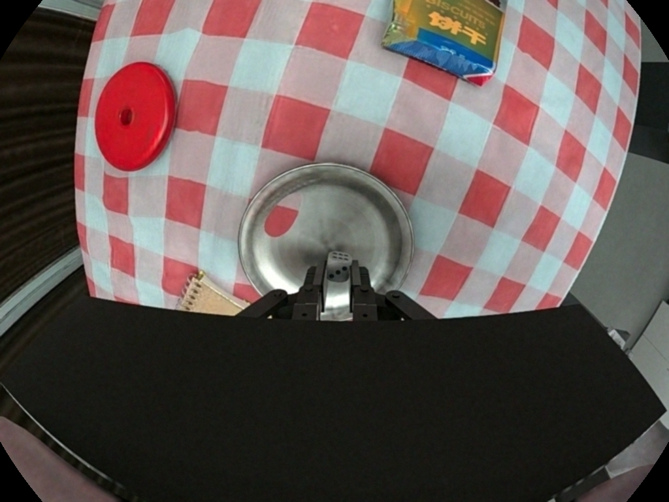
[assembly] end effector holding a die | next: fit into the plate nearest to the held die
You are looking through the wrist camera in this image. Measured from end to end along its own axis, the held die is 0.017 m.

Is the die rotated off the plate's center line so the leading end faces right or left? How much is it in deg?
right, 1 deg

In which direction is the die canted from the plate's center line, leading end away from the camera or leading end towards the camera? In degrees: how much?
0 deg

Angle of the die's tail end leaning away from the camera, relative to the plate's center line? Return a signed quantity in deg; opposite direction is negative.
0

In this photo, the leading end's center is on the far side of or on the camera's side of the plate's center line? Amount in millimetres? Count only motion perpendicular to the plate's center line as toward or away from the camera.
far side, 6.0 mm

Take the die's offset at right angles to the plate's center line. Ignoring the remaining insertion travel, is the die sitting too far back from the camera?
Yes.

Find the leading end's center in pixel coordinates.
(338, 261)

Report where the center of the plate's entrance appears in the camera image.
(325, 252)

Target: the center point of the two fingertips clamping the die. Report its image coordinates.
(338, 275)

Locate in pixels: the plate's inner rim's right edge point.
(409, 255)

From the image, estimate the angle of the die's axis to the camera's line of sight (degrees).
27 deg

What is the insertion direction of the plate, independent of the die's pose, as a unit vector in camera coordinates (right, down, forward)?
[0.01, -0.42, 0.91]

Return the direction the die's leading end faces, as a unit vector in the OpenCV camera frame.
[0.03, -0.42, 0.91]

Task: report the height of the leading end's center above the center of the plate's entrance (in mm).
2.9 mm

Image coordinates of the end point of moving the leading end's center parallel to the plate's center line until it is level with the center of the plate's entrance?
(338, 259)

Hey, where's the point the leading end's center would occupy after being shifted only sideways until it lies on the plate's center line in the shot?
(325, 253)

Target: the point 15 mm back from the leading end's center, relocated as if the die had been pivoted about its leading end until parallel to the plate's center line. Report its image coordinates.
(338, 271)
